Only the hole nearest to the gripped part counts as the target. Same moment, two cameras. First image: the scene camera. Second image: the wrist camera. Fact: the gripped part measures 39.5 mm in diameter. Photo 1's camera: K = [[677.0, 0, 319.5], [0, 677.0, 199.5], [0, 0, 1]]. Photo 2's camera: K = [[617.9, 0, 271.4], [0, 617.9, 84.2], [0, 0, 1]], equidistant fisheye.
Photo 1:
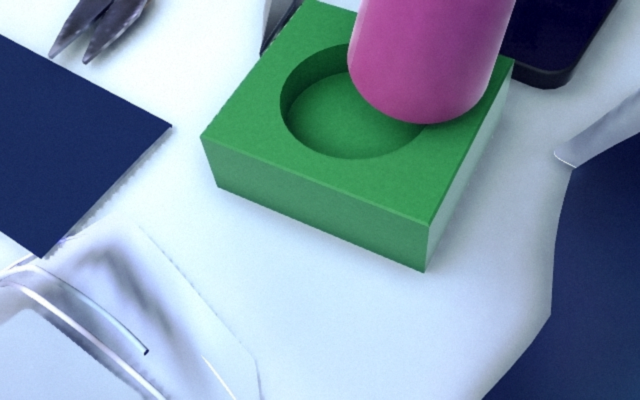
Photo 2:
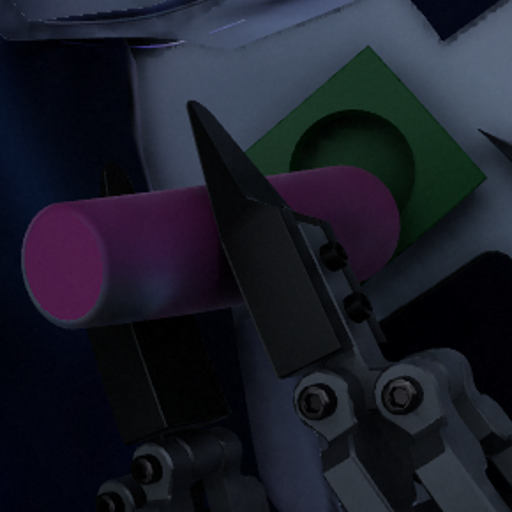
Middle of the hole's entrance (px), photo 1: [356, 97]
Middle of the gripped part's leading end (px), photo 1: [419, 61]
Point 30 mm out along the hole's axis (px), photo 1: [352, 15]
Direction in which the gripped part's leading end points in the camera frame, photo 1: [-0.04, 0.40, 0.92]
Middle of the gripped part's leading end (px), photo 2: [341, 225]
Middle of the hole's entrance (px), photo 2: [351, 172]
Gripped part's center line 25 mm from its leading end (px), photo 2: [314, 230]
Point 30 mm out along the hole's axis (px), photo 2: [341, 166]
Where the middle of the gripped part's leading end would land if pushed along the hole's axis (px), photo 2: [344, 224]
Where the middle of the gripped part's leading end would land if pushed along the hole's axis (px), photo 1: [417, 82]
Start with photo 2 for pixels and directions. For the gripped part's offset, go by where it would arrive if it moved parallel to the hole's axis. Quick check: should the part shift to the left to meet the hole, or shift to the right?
It should shift to the right.
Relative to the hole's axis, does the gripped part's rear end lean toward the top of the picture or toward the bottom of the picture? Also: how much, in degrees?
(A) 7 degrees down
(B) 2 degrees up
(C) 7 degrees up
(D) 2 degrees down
D
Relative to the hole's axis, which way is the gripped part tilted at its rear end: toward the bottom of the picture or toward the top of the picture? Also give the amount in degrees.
2 degrees down
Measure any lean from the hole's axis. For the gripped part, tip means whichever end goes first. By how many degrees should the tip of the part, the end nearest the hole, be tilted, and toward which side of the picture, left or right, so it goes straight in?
12° to the left
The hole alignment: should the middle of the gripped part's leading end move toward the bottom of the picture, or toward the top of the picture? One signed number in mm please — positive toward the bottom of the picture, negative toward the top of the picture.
-17.9
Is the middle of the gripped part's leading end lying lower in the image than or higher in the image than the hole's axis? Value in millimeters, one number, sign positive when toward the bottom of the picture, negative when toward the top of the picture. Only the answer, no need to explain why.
17.9
